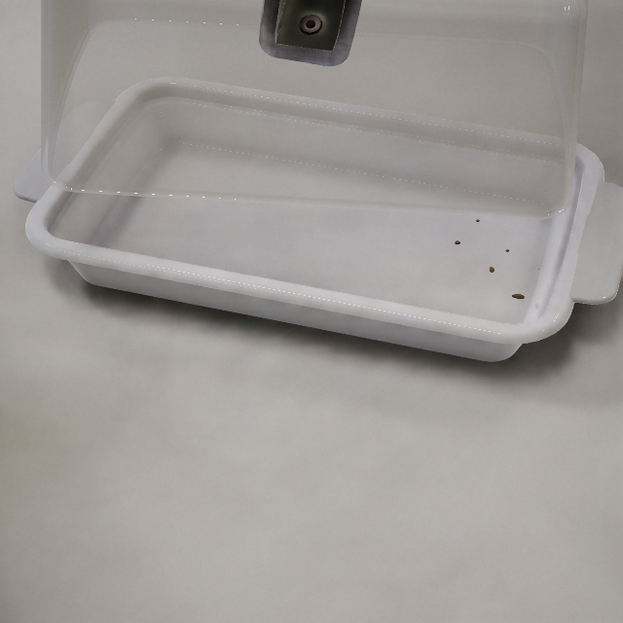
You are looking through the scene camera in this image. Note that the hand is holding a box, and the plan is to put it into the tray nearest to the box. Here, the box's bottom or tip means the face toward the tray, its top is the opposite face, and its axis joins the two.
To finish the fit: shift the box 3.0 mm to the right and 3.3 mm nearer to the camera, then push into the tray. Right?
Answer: Not yet. Swing the box's top 4 degrees further from the camera, pivoting on its bottom. Twist it 14 degrees clockwise, as seen from its top. Then make that move, and push it straight in.
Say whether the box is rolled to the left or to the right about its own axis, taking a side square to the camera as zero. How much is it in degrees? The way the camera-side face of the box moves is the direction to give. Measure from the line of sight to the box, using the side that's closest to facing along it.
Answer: left, 2 degrees
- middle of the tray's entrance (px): [321, 189]
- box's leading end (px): [312, 111]
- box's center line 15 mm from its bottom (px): [314, 68]
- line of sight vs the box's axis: 54 degrees
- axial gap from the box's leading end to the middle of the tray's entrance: 24.8 mm
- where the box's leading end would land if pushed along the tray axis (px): [312, 182]
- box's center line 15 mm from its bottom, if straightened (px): [312, 66]
